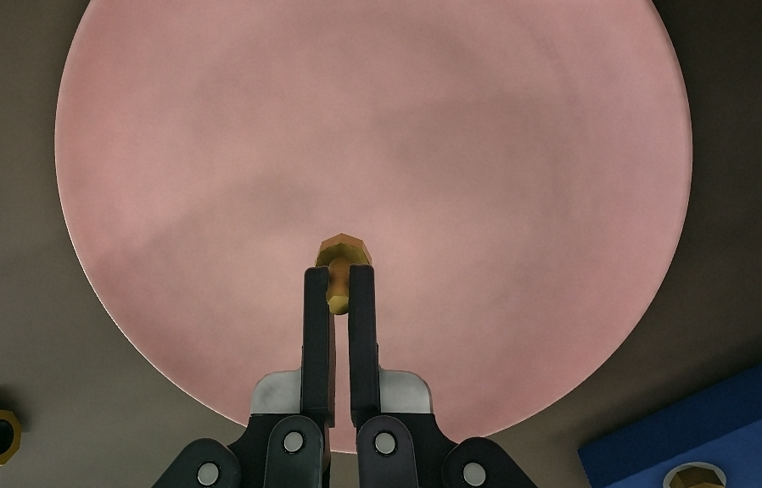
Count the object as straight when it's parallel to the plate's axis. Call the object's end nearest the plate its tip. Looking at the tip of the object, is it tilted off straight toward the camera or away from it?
Away
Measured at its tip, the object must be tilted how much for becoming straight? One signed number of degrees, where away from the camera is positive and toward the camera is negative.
-4°
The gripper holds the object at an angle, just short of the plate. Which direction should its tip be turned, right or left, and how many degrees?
Right, 4 degrees
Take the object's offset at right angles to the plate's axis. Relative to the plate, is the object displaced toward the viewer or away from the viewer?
Away from the viewer
